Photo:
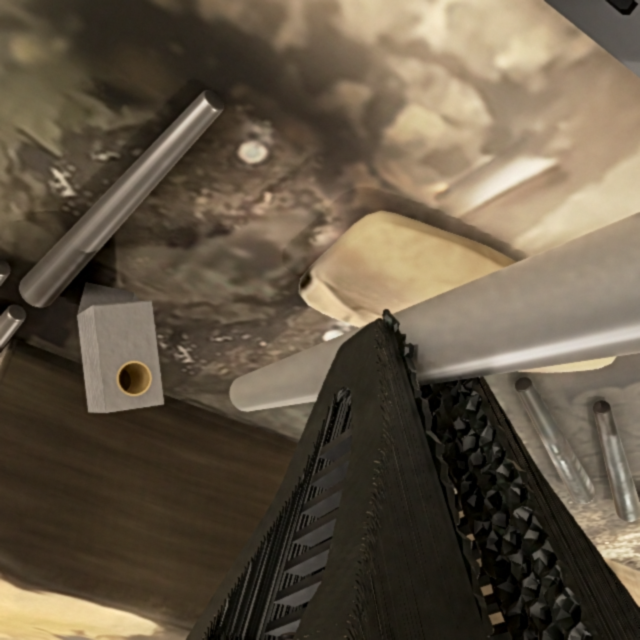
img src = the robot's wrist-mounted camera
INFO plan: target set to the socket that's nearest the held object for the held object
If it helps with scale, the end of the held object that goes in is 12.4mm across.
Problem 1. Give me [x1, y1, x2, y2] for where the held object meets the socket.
[20, 270, 310, 560]
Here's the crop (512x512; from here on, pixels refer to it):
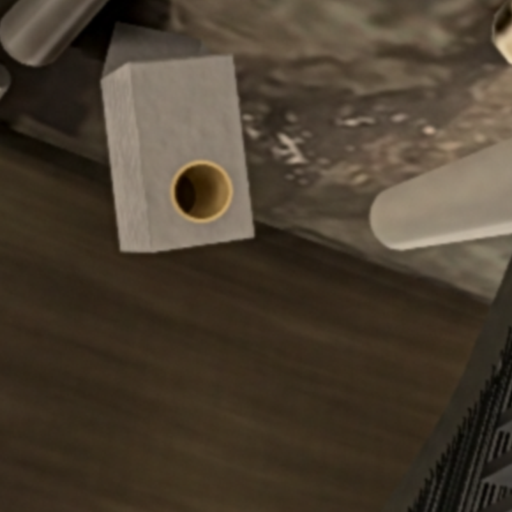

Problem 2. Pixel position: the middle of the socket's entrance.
(201, 191)

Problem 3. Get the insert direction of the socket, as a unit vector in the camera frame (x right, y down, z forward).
[-0.45, 0.10, 0.89]

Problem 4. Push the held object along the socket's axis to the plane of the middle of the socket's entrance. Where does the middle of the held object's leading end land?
(196, 227)

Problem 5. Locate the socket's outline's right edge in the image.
(229, 191)

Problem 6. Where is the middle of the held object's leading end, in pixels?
(397, 218)

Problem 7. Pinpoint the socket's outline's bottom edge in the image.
(201, 219)

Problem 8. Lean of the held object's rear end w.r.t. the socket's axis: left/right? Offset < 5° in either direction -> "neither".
neither

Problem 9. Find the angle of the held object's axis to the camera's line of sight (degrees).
23°

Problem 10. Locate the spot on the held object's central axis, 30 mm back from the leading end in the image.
(473, 197)

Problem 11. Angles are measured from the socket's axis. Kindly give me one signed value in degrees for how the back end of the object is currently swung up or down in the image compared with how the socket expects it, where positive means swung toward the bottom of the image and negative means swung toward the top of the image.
-5°

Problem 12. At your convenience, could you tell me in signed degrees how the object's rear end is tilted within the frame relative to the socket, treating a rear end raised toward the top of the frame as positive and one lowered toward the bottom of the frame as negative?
+5°

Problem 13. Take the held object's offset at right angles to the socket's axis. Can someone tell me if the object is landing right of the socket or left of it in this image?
It's landing left of it.

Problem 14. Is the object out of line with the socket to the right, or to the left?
left

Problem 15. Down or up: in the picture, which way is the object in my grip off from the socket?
down

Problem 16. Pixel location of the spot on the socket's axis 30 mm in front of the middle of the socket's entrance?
(231, 187)

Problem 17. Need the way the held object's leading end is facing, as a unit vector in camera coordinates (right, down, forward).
[-0.46, 0.19, 0.87]

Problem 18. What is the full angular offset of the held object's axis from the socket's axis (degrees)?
5°
